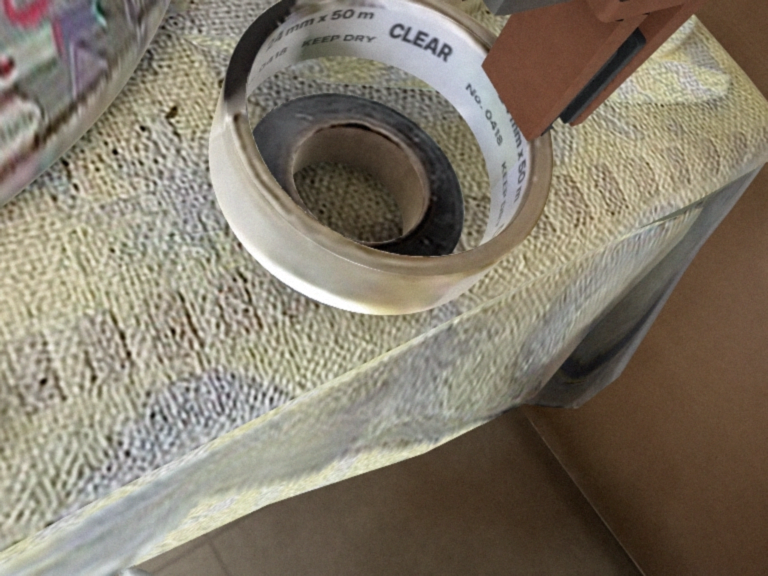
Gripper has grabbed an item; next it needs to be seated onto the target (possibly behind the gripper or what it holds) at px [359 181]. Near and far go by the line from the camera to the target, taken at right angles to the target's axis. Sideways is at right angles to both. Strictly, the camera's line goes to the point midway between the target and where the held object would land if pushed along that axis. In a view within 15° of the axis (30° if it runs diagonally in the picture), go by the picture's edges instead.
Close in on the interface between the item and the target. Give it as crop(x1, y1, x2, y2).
crop(100, 0, 550, 450)
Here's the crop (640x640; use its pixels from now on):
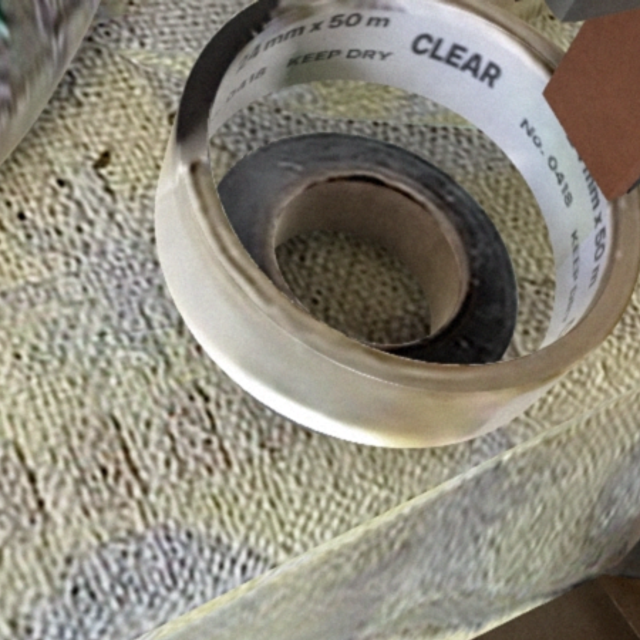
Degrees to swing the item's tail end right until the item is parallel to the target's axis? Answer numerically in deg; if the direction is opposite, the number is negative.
-3
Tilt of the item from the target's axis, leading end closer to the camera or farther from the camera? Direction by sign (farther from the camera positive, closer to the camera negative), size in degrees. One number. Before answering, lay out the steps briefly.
Leading end at [380, 239]
20 mm back along its center line: [412, 186]
If it were straight, that would be at [409, 179]
The difference has a component of 4.5 px closer to the camera
At about 3.85 px/mm, that's 4.5 / 3.85 = 1.2 mm
Its tail end leans asin(1.2 / 20) = 3° that way, so its leading end points farther from the camera
Final answer: 3
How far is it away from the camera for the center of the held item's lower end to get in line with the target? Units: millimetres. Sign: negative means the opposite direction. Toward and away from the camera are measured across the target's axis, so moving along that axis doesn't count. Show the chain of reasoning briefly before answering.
Leading end at [380, 239], target at [369, 258]
Gap along the axis ≈ 6.6 mm
Pushed straight on, it lands at [371, 256]
Its miss has a component of 2.6 px farther from the camera
Scale that way ≈ 3.67 px/mm
Offset = 2.6 / 3.67 = 0.7 mm
Final answer: -0.7
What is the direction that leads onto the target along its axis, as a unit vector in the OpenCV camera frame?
[-0.30, 0.44, 0.84]
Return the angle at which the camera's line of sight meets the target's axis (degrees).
38°
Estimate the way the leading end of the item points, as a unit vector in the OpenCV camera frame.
[-0.33, 0.37, 0.87]
